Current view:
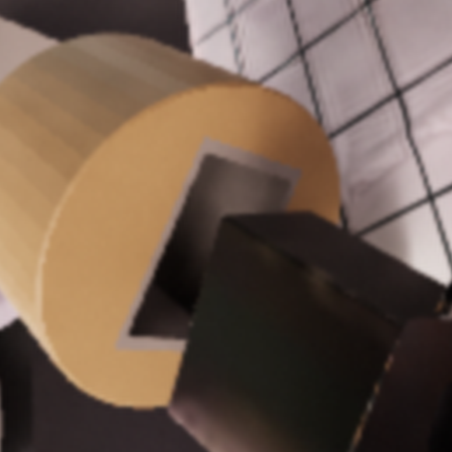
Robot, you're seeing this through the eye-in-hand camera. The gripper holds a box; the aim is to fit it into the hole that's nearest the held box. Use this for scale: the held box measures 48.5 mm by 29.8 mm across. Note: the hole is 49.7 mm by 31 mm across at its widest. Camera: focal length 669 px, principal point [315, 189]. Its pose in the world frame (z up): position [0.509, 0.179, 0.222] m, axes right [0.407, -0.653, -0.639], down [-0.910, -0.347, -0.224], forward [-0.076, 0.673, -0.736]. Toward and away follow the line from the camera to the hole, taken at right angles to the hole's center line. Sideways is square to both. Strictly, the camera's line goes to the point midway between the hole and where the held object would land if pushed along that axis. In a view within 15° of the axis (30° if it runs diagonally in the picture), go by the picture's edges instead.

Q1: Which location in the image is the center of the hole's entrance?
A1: [214, 254]
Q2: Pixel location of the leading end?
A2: [240, 306]
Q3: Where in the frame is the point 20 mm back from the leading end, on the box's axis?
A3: [300, 349]
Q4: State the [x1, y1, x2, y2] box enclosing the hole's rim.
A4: [126, 150, 292, 342]
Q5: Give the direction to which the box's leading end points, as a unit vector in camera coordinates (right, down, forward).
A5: [-0.72, -0.36, 0.59]
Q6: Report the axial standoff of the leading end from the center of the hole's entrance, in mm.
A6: 21 mm
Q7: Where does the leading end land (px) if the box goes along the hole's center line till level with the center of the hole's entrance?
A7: [191, 267]
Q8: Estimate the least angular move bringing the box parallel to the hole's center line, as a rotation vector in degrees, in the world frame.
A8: [-6, 0, -1]
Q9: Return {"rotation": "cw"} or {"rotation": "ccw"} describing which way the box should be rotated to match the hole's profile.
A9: {"rotation": "cw"}
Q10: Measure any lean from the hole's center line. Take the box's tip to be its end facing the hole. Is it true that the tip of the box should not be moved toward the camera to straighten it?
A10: Yes
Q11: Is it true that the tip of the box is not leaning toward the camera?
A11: No
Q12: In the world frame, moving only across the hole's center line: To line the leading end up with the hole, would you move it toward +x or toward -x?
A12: +x
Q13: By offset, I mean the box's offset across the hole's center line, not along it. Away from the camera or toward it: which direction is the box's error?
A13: Toward the camera.
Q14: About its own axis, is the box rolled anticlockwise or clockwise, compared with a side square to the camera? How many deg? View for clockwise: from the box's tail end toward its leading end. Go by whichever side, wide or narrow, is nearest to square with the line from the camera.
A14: anticlockwise, 30 degrees
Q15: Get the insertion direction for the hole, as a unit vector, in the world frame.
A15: [0.00, 1.00, 0.00]
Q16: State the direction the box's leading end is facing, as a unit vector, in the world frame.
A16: [-0.01, 0.99, 0.11]
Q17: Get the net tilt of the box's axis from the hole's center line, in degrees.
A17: 6 degrees
